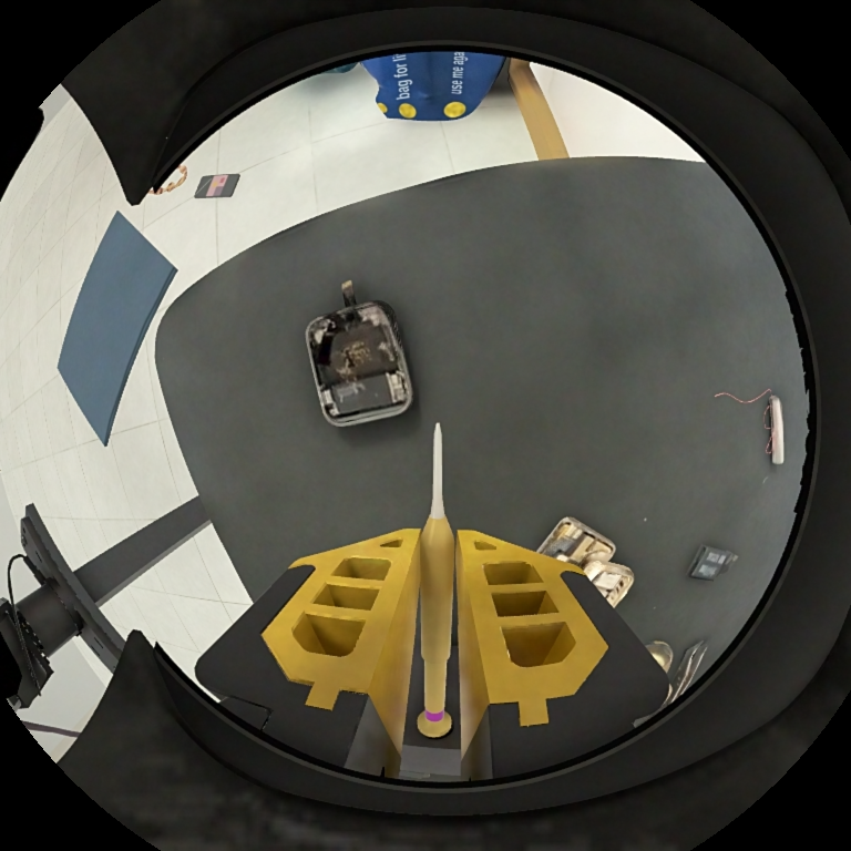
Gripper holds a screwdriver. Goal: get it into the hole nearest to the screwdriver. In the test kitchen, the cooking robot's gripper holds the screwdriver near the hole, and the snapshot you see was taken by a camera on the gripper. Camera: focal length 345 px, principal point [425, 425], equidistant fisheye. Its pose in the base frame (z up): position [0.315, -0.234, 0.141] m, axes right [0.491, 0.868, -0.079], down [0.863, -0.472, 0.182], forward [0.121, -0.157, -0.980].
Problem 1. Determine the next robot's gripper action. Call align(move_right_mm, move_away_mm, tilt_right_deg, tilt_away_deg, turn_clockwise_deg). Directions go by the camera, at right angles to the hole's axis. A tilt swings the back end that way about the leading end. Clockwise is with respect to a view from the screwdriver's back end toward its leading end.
align(1.1, 3.7, -9, 1, 0)
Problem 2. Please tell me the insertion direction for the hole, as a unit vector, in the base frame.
[0.94, -0.34, 0.00]
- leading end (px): [434, 725]
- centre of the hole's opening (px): [437, 726]
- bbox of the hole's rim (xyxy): [420, 712, 454, 739]
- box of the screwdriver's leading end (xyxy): [417, 713, 451, 738]
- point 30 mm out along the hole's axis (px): [426, 690]
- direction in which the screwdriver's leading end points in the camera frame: [0.00, 0.99, 0.15]
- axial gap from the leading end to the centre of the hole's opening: 7.4 mm
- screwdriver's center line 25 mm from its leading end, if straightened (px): [424, 695]
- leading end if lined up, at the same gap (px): [434, 718]
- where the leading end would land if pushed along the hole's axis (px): [436, 732]
